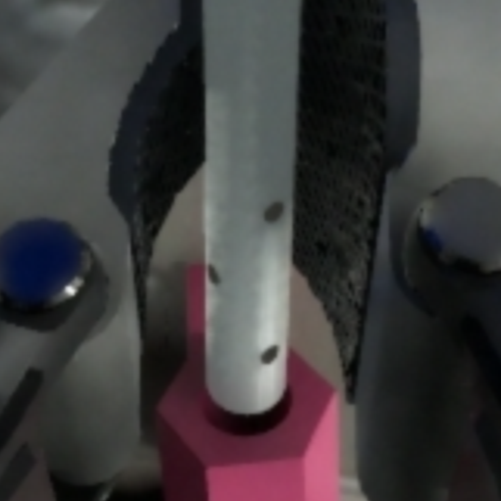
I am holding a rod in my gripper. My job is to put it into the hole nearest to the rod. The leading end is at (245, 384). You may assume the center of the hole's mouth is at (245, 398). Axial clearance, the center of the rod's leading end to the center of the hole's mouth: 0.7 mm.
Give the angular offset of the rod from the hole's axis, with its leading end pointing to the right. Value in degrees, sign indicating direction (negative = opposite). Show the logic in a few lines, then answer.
Leading end at (245, 384)
50 mm back along its center line: (250, 90)
If it were straight, that would be at (226, 83)
The difference has a component of 23.5 px to the right
At about 8.29 px/mm, that's 23.5 / 8.29 = 2.8 mm
Its tail end leans asin(2.8 / 50) = 3° that way, so its leading end points to the left
Answer: -3

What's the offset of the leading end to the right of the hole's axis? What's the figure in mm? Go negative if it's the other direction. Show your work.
Leading end at (245, 384), hole at (245, 398)
Gap along the axis ≈ 0.7 mm
Pushed straight in, it lands at (246, 388)
Its miss has a component of 0.9 px to the right
Scale that way ≈ 7.09 px/mm
Offset = 0.9 / 7.09 = 0.1 mm
Answer: 0.1

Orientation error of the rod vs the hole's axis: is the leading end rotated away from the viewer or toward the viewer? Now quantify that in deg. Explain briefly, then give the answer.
Leading end at (245, 384)
50 mm back along its center line: (250, 90)
If it were straight, that would be at (226, 83)
The difference has a component of 8.3 px toward the viewer
At about 4.4 px/mm, that's 8.3 / 4.4 = 1.9 mm
Its tail end leans asin(1.9 / 50) = 2° that way, so its leading end points away from the viewer
Answer: Away, 2°

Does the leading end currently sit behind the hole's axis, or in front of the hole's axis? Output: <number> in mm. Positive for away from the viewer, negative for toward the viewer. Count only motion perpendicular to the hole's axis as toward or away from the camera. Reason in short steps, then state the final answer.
Leading end at (245, 384), hole at (245, 398)
Gap along the axis ≈ 0.7 mm
Pushed straight in, it lands at (246, 388)
Its miss has a component of 10.6 px away from the viewer
Scale that way ≈ 5.47 px/mm
Offset = 10.6 / 5.47 = 1.9 mm
Answer: 1.9

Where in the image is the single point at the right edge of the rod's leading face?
(285, 383)

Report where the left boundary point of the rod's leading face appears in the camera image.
(206, 385)

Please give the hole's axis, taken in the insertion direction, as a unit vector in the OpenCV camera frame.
[0.06, 0.89, 0.45]

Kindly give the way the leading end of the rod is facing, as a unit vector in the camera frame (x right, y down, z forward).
[0.01, 0.87, 0.49]

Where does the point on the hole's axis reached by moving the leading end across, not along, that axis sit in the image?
(245, 394)
